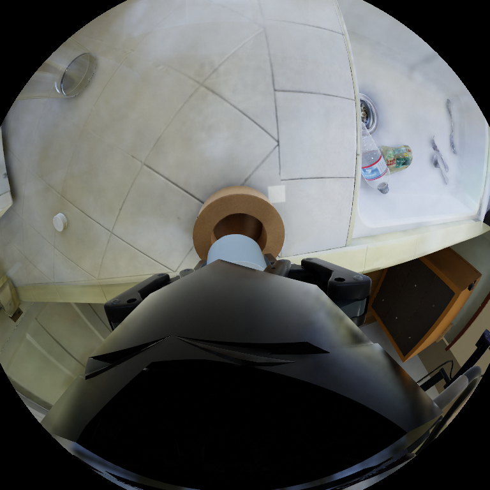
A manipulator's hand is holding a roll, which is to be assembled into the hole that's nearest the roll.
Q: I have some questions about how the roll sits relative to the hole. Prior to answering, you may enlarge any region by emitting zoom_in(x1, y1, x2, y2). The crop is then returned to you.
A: zoom_in(170, 210, 290, 330)
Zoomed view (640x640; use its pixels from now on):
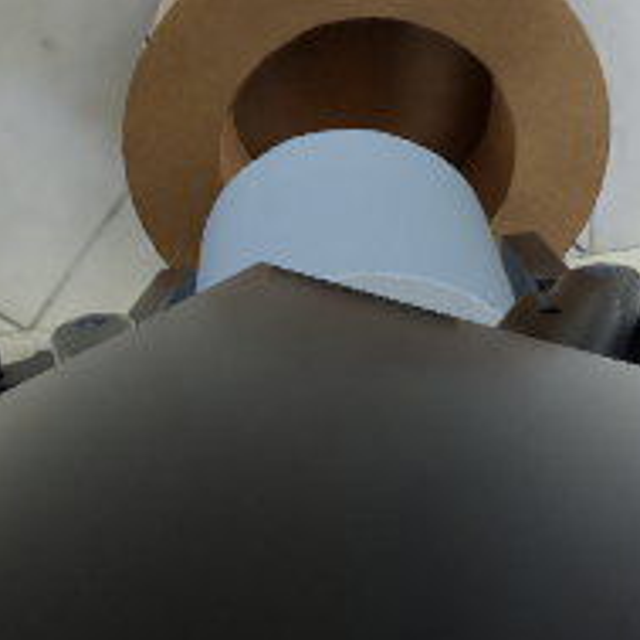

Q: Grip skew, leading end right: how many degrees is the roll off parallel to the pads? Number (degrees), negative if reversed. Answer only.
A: -2

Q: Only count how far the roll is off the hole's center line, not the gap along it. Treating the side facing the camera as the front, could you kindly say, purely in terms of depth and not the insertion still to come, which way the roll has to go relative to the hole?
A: Toward the front

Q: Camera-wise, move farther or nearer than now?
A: Nearer

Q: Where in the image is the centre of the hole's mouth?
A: (369,159)

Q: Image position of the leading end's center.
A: (346,260)

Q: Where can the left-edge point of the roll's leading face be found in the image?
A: (201,275)

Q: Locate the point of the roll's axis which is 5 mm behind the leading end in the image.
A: (347,275)

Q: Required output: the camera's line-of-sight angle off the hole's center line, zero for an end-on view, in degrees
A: 28°

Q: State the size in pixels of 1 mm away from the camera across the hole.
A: 4.5

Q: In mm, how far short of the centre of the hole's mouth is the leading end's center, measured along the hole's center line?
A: 9.9 mm

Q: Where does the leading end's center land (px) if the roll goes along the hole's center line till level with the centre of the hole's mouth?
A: (344,233)
